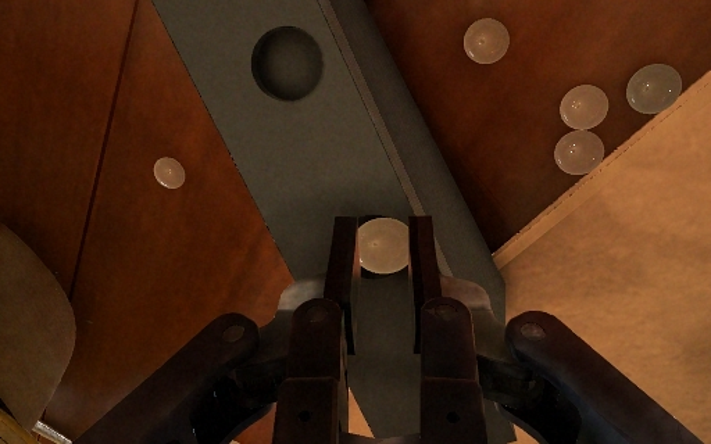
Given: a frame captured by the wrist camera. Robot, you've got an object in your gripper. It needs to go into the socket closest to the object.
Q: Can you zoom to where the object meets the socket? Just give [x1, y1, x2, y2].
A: [300, 140, 440, 280]
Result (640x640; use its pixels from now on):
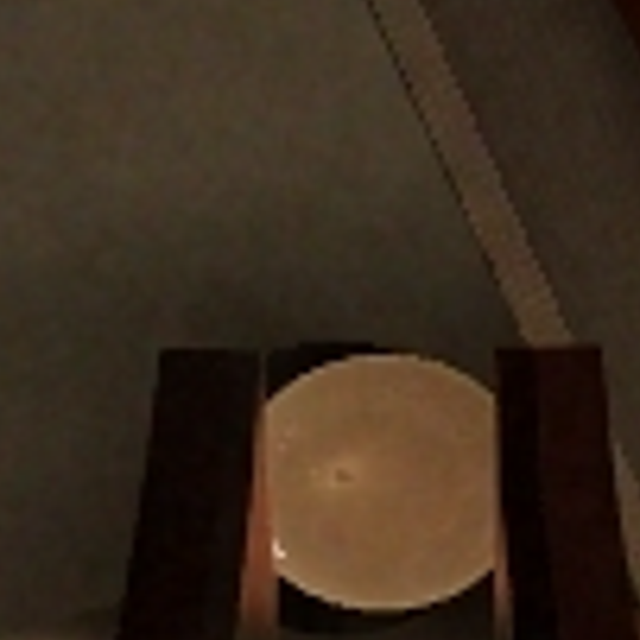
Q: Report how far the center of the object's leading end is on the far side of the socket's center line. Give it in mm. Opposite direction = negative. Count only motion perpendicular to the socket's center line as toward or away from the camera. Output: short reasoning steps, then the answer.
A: Leading end at [383, 448], socket at [335, 490]
Gap along the axis ≈ 5.3 mm
Pushed straight in, it lands at [389, 426]
Its miss has a component of 76.2 px nearer to the camera
Scale that way ≈ 13.44 px/mm
Offset = 76.2 / 13.44 = 5.7 mm
Final answer: -5.7
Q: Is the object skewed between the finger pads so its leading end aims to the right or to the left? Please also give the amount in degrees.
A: 0 deg
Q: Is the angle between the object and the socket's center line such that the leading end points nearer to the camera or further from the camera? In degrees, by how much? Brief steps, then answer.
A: Leading end at [383, 448]
10 mm back along its center line: [380, 541]
If it were straight, that would be at [371, 492]
The difference has a component of 48.4 px further from the camera
At about 14.57 px/mm, that's 48.4 / 14.57 = 3.3 mm
Its back end leans asin(3.3 / 10) = 19° that way, so its leading end points nearer to the camera
Final answer: 19 deg nearer
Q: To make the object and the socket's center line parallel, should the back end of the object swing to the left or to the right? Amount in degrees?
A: 8 deg left
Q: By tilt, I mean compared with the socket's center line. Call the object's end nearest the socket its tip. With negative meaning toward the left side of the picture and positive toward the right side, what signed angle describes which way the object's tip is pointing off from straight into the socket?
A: -8°
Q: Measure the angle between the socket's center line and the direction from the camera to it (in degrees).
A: 18
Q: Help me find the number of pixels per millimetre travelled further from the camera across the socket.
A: 13.3
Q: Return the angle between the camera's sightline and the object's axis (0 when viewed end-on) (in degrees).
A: 38
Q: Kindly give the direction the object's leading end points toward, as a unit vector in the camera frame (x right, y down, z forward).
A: [0.06, -0.59, 0.81]
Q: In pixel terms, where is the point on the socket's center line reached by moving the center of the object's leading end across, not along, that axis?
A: [328, 513]
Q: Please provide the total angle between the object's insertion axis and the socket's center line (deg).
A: 21
